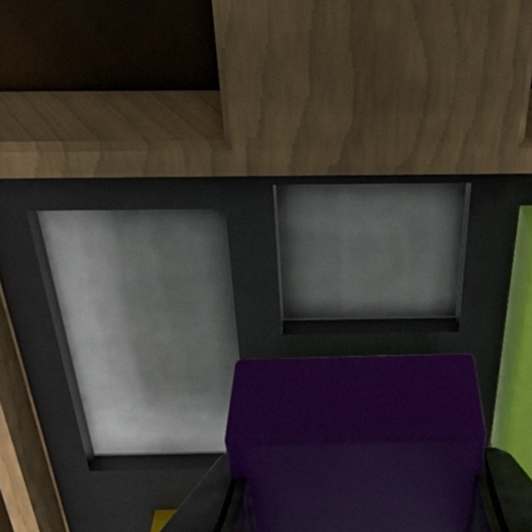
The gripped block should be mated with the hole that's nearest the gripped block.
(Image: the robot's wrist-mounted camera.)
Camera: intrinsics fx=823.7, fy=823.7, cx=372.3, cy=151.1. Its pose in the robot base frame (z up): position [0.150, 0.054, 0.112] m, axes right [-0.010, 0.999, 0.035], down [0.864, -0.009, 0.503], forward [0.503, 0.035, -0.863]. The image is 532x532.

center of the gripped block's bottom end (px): [357, 426]
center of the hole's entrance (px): [371, 262]
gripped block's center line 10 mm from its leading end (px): [358, 502]
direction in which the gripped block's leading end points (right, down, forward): [-0.02, -0.59, 0.81]
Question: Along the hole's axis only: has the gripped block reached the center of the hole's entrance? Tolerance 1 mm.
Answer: no
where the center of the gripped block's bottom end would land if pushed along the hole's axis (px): [353, 260]
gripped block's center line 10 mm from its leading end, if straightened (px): [358, 497]
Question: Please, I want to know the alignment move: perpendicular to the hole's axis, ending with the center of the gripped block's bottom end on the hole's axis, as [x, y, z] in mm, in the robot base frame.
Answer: [0.5, 2.9, 0.0]
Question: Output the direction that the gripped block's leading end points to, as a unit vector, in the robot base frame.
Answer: [-0.10, 0.01, -1.00]
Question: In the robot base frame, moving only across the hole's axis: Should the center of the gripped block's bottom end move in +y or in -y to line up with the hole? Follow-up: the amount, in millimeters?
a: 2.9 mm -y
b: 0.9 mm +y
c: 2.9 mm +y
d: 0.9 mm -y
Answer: c
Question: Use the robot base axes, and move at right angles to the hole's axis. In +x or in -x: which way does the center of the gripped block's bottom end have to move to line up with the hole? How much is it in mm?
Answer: +x, 0.5 mm
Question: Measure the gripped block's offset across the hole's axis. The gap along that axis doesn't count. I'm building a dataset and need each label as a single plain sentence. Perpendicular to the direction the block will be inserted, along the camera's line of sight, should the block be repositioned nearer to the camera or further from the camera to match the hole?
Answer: It should be repositioned further from the camera.
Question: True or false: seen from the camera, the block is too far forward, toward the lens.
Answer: True
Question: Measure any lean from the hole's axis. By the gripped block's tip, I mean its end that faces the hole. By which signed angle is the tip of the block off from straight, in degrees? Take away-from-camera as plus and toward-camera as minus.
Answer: -6°
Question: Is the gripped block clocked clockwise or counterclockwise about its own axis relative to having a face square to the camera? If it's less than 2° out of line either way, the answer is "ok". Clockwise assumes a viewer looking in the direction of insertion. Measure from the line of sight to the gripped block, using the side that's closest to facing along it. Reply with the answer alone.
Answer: ok
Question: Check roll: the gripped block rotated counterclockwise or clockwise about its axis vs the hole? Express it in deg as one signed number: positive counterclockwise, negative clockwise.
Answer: +1
